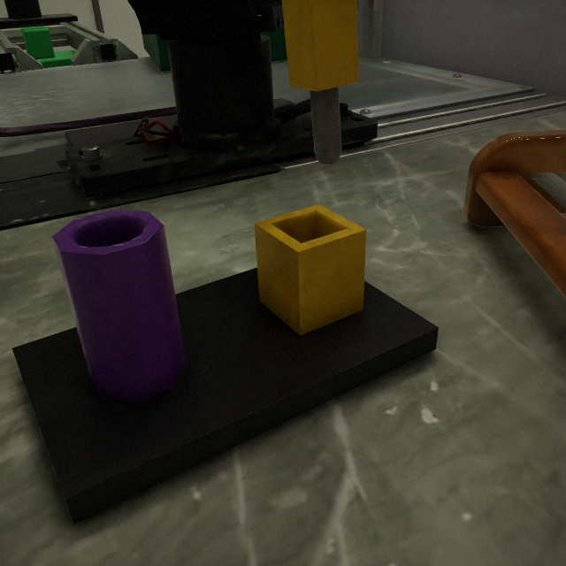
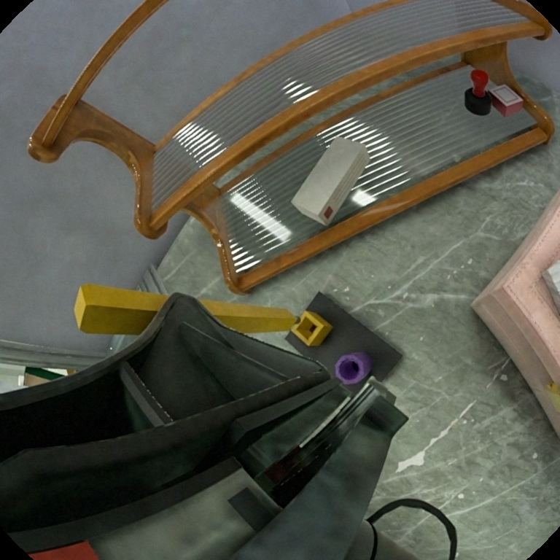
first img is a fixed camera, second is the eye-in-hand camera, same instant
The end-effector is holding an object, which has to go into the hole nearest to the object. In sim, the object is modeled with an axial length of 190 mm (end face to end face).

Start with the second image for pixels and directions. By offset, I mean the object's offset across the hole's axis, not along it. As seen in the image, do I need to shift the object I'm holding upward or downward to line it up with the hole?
downward

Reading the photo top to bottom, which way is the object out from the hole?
Toward the top

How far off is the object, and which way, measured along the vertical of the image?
6.6 mm toward the top

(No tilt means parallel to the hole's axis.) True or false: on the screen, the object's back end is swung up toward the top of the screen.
False

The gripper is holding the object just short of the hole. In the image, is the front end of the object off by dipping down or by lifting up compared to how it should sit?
up

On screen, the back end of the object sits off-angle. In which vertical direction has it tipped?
Down
